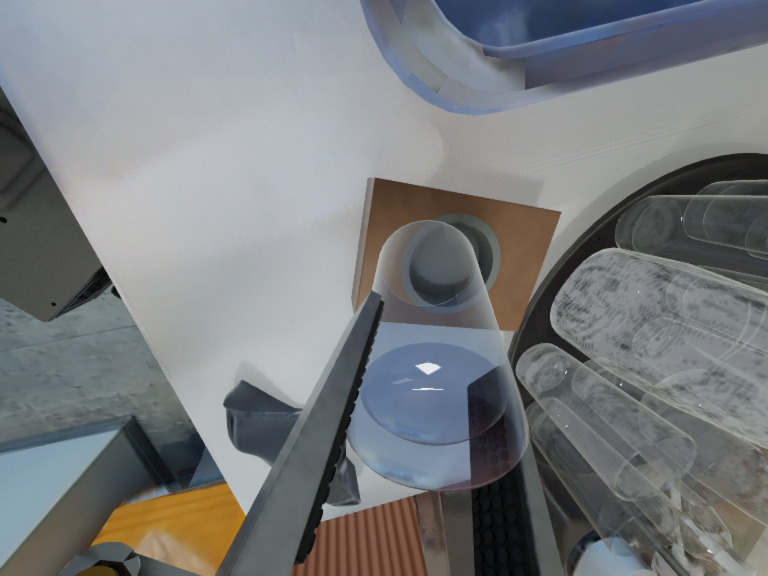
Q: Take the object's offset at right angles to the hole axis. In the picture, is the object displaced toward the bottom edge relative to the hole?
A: No

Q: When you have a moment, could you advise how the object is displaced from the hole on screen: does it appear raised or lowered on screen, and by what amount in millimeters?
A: Raised, 5.8 mm

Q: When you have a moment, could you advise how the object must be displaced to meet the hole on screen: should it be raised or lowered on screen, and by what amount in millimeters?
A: Lowered, 5.8 mm

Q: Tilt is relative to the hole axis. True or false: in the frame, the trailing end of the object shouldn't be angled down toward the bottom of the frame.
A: True

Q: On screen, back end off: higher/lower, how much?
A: Lower, 8°

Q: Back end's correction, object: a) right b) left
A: a

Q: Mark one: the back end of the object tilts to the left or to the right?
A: left

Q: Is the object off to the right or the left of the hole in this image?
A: The left

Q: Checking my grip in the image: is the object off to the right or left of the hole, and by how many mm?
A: Left, 24.6 mm

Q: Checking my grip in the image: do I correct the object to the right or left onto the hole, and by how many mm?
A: Right, 24.6 mm
